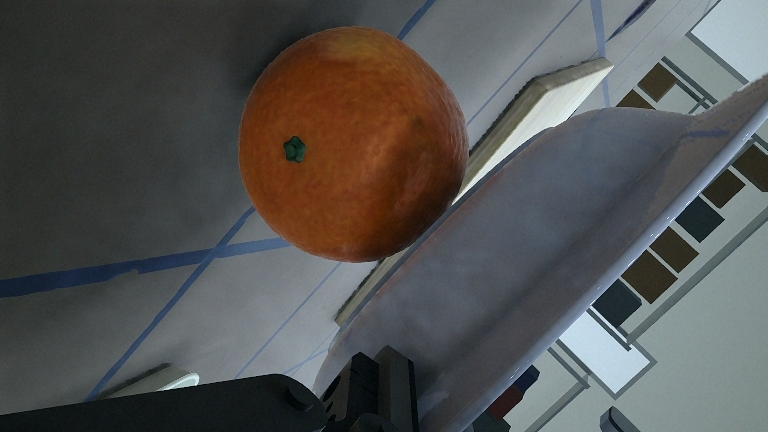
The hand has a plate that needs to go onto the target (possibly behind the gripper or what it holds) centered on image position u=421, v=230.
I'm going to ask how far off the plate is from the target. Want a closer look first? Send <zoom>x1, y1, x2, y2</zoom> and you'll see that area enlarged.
<zoom>280, 90, 600, 410</zoom>
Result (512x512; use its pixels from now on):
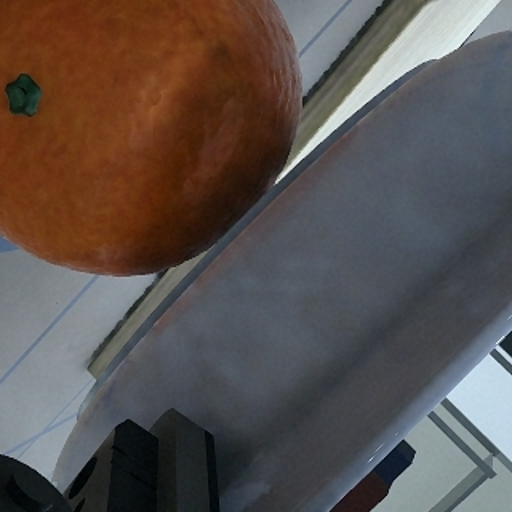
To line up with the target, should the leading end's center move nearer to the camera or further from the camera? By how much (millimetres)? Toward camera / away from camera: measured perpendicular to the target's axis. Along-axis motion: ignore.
Hard to tell from this view: somewhere between 3.0 mm nearer and 7.0 mm further. I'd look again from closer, or from another side.
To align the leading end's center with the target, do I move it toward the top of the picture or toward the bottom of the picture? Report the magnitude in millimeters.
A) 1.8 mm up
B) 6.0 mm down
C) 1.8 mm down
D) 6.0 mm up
C
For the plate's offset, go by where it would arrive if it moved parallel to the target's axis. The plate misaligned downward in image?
No
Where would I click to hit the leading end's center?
(259, 245)
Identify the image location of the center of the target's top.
(226, 224)
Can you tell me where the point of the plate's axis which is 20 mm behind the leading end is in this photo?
(329, 314)
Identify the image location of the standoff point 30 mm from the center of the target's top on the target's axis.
(330, 327)
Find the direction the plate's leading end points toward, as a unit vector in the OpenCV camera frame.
[-0.69, -0.70, 0.18]
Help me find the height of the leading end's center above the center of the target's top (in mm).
8.1
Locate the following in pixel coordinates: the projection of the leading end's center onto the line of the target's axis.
(254, 251)
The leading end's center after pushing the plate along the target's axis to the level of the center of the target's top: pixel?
(232, 217)
